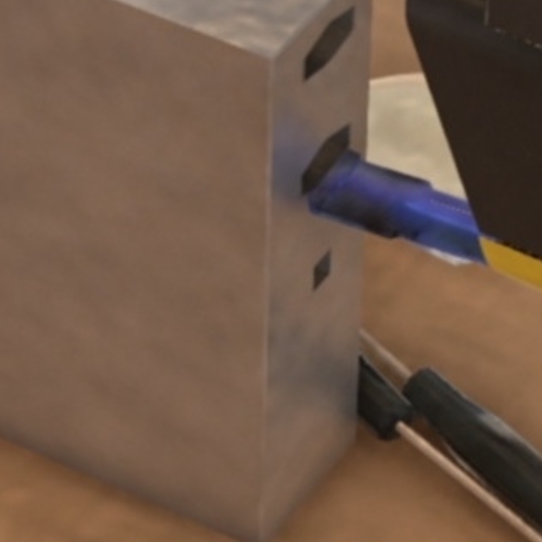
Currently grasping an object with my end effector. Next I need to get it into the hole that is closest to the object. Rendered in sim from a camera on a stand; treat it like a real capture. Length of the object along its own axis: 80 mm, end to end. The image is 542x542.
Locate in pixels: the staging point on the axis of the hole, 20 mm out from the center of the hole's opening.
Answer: (451, 208)
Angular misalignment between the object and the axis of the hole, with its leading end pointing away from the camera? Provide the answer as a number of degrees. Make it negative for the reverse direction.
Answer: 2
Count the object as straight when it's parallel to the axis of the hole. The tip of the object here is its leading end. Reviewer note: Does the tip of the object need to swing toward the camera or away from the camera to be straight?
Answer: The tip needs to swing 2° toward the camera.
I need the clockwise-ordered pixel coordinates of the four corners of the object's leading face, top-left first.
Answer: (346, 146), (348, 161), (307, 214), (305, 199)
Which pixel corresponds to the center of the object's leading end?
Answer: (327, 180)
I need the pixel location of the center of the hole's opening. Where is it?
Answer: (325, 158)
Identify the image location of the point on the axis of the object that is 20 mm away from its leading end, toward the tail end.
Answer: (453, 223)
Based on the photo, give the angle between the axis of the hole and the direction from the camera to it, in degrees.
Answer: 68°
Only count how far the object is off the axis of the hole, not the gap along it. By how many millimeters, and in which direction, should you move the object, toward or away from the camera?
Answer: 1.5 mm toward the camera
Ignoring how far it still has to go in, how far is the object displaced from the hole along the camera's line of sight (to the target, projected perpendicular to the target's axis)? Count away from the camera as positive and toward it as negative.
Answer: +1.5 mm
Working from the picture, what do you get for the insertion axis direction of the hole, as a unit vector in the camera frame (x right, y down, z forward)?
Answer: [-0.86, -0.32, 0.39]
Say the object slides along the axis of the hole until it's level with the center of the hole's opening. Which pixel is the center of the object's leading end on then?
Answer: (321, 178)
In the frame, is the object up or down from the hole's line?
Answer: It's down from the line in the frame.
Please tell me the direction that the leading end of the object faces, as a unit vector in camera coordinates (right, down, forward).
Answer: [-0.86, -0.28, 0.42]
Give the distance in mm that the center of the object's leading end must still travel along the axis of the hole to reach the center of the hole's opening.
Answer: 0.8 mm
